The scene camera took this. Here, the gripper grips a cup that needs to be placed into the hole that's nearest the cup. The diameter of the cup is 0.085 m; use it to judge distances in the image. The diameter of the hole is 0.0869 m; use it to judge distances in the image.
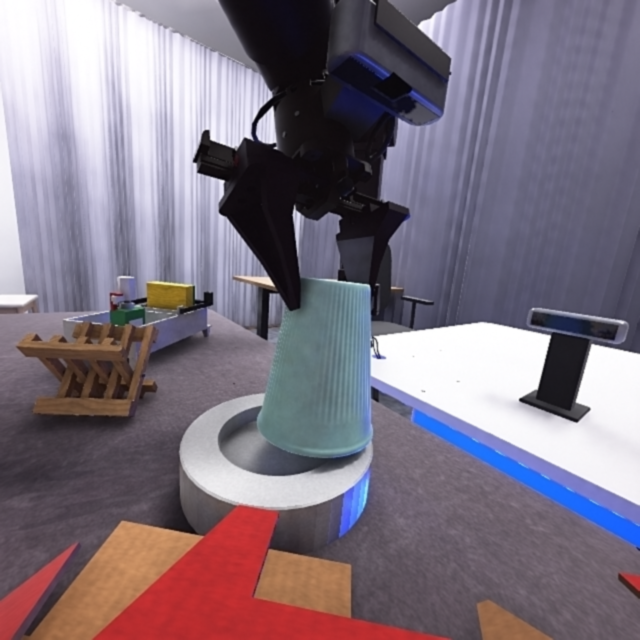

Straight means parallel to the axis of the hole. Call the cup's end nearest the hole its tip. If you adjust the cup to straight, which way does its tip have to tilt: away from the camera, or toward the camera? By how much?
Away from the camera, 4 degrees

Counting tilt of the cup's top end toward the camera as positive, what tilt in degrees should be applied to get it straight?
4°

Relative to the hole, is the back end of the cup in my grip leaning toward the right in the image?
Yes

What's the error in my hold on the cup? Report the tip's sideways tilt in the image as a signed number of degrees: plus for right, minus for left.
-2°

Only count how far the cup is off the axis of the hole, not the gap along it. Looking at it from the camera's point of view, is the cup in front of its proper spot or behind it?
behind

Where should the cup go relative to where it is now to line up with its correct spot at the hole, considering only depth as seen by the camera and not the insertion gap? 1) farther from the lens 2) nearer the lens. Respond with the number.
2

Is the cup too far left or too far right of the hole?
right

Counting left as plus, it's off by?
-24.6 mm

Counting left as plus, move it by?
24.6 mm
